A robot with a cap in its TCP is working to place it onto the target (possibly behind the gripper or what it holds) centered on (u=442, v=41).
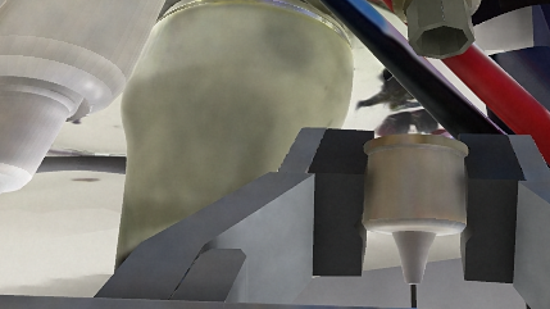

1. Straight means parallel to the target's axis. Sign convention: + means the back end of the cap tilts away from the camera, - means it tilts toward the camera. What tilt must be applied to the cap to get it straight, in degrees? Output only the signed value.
-6
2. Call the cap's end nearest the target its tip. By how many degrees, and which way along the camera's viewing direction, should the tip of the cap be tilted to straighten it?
6° away from the camera
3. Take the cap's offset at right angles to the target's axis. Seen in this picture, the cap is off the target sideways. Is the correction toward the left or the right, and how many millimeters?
Toward the right, 7.1 mm
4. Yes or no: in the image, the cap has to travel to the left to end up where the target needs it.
No
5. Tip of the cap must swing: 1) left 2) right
1
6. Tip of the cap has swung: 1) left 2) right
2
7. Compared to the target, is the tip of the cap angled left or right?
Right.
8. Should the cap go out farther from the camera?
No
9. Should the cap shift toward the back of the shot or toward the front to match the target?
Toward the front
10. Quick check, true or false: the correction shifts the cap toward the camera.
True
